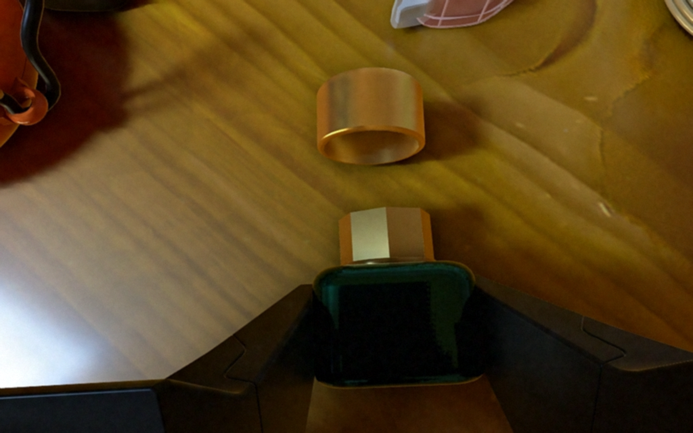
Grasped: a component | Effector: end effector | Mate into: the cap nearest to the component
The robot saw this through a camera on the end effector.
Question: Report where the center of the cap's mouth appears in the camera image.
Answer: (370, 148)
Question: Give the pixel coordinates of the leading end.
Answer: (383, 216)
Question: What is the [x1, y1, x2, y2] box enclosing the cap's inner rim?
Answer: [323, 130, 418, 163]
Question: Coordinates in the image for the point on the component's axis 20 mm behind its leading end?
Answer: (388, 288)
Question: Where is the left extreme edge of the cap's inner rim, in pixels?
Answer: (323, 151)
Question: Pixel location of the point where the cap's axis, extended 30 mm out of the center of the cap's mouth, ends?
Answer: (374, 254)
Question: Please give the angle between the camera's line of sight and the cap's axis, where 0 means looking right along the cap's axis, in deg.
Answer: 70
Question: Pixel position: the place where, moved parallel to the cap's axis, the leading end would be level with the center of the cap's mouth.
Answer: (381, 151)
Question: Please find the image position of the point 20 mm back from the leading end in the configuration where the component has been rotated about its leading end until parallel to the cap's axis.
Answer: (386, 288)
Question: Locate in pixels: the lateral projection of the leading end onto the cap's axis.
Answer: (372, 214)
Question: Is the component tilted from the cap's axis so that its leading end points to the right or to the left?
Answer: left
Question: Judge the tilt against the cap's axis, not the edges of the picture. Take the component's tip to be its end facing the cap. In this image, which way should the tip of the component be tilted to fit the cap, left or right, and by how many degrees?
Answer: Right, 2 degrees
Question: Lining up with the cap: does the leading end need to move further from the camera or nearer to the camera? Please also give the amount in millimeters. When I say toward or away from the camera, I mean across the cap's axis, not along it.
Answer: 2.9 mm nearer
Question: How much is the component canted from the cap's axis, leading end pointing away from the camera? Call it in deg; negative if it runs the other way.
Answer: 3
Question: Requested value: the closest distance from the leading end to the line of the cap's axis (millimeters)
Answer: 4.2
